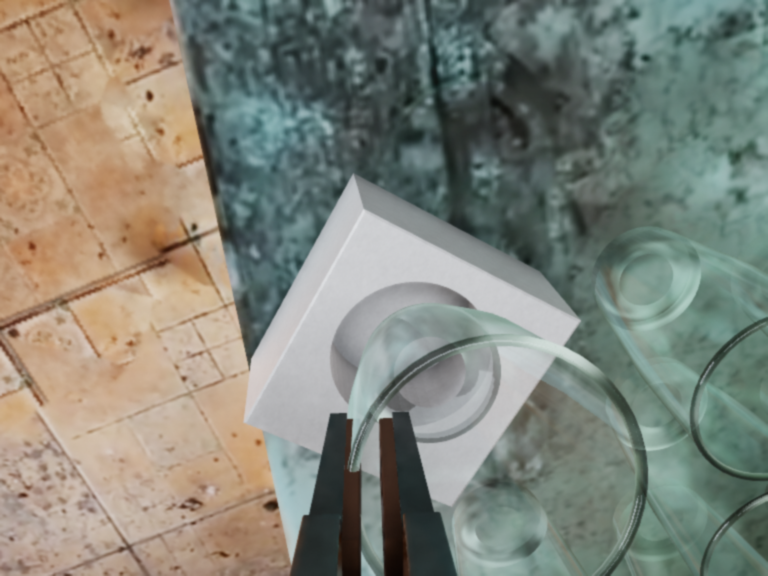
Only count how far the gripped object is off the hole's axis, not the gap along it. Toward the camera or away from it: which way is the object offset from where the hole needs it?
Toward
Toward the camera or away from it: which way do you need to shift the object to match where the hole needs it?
Away
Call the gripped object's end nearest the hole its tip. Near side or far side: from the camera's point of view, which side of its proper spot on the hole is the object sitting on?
Near side
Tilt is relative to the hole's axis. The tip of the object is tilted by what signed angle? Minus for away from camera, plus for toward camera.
-15°
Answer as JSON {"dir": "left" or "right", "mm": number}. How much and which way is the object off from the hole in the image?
{"dir": "right", "mm": 4.2}
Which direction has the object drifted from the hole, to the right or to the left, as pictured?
It has drifted to the right.
